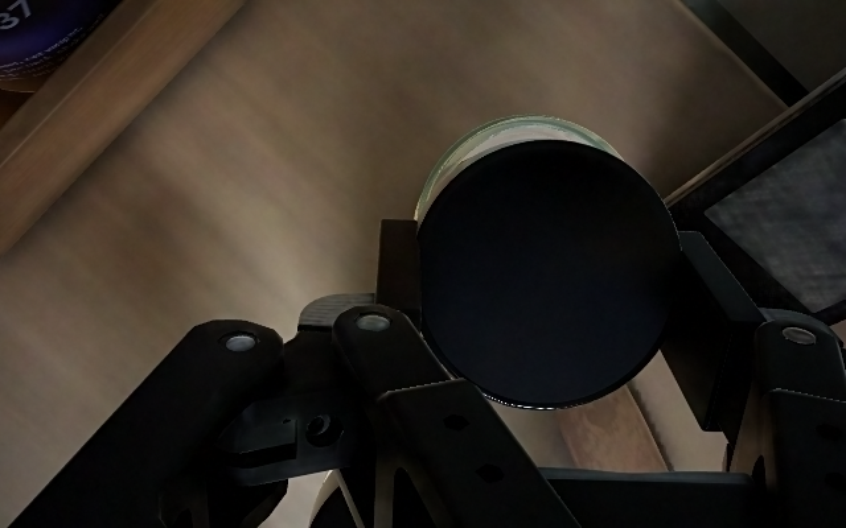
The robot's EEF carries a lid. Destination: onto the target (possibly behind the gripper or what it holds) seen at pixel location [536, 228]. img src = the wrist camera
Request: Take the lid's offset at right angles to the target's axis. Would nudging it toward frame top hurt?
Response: No
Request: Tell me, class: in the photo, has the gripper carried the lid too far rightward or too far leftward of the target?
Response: It has carried it too far leftward.
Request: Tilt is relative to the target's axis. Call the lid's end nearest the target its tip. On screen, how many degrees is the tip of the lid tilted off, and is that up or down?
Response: 5°, up
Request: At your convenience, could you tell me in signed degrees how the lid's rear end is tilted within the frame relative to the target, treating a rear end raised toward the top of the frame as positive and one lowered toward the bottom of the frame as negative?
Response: -5°
